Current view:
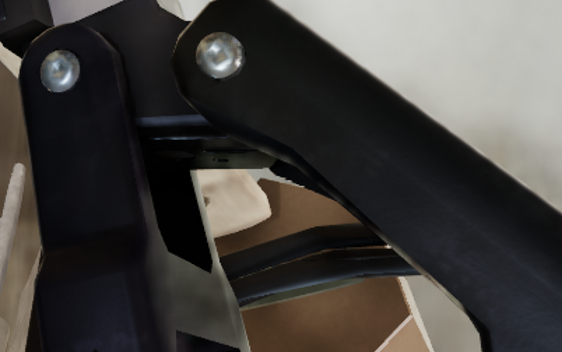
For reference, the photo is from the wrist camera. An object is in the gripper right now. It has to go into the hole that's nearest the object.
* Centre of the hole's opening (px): (291, 280)
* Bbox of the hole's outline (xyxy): [229, 251, 356, 307]

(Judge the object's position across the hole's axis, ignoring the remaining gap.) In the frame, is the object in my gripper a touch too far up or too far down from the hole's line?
up
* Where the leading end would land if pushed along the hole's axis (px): (222, 229)
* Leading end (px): (219, 225)
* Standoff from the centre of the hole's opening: 2.1 mm

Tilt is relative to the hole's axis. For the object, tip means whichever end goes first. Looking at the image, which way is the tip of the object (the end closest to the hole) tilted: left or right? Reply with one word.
right
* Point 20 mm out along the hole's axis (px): (268, 244)
